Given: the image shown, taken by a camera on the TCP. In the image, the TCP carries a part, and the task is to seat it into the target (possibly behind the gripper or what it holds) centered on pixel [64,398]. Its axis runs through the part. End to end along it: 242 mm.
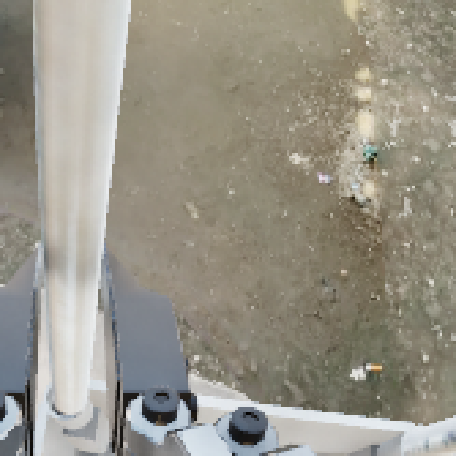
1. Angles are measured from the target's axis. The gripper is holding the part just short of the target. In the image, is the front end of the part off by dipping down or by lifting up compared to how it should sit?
down
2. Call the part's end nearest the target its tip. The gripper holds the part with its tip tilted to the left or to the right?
The tip is tilted to the left.
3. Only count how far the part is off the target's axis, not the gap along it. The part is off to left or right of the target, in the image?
Right
